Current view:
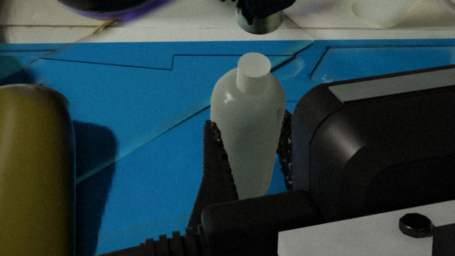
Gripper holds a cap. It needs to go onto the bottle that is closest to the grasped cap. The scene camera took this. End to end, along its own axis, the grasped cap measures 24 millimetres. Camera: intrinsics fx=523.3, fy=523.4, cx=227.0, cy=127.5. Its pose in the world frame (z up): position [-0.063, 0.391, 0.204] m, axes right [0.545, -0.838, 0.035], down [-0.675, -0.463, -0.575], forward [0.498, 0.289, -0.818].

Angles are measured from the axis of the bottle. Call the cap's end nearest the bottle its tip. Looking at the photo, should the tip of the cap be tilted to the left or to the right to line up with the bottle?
To the left.
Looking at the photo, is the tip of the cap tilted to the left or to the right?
To the right.
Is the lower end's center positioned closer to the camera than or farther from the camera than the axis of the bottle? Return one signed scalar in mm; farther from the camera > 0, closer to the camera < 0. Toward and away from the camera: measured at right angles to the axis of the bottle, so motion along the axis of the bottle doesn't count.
5.9
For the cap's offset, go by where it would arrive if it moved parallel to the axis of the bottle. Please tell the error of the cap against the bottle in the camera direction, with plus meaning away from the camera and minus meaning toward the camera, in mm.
+5.9 mm
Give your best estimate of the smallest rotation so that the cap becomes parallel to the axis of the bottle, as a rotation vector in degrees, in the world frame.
[2, 4, 0]
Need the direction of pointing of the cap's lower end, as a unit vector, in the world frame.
[0.07, -0.03, -1.00]
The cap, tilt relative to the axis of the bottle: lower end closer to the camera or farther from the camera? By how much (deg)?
3° farther
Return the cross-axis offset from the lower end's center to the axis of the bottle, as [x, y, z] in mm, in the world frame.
[-5.2, -2.6, 0.0]
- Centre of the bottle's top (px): (254, 64)
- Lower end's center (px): (259, 16)
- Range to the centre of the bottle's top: 17.1 cm
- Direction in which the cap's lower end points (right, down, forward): [0.03, 0.54, 0.84]
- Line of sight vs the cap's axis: 45°
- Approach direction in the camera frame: [-0.03, 0.57, 0.82]
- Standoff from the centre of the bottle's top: 15.2 mm
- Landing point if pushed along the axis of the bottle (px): (255, 51)
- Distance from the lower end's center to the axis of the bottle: 5.9 mm
